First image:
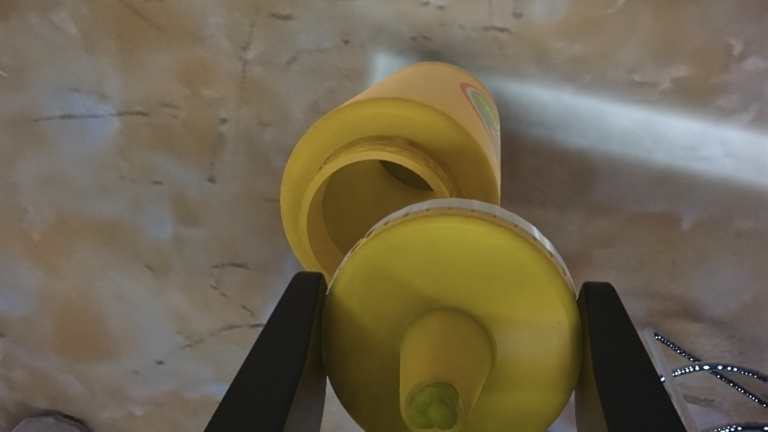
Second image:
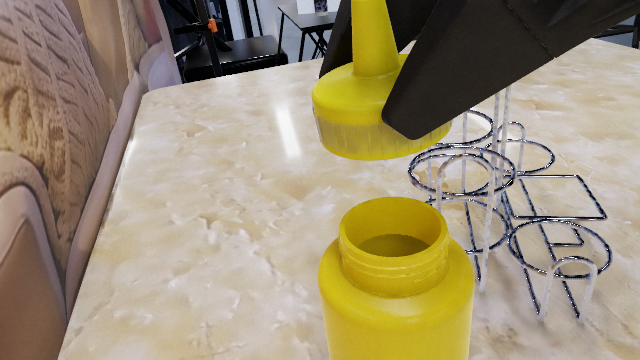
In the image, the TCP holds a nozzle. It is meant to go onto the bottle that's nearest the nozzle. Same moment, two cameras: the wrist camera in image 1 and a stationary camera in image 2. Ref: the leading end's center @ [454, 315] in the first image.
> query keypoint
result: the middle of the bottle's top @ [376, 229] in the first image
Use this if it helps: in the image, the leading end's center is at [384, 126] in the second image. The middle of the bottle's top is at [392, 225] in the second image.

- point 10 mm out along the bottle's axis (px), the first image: [367, 244]
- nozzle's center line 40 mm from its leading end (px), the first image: [431, 422]
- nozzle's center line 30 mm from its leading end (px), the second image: [370, 21]
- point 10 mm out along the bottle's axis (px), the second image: [390, 195]
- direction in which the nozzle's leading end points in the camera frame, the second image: [0.20, 0.82, 0.53]
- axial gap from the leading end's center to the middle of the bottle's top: 22.6 mm
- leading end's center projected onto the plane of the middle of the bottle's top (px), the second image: [387, 191]
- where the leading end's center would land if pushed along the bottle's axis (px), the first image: [461, 269]
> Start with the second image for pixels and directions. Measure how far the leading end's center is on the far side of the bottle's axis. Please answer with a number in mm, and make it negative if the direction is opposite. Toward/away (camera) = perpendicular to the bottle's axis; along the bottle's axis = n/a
17.9
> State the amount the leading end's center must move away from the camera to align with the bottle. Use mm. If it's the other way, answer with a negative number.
-17.9
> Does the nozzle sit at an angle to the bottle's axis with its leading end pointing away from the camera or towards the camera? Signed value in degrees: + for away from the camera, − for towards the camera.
3
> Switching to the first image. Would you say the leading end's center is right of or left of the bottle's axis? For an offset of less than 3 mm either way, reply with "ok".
right
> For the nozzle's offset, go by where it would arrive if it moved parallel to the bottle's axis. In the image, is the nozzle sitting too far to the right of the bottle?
Yes
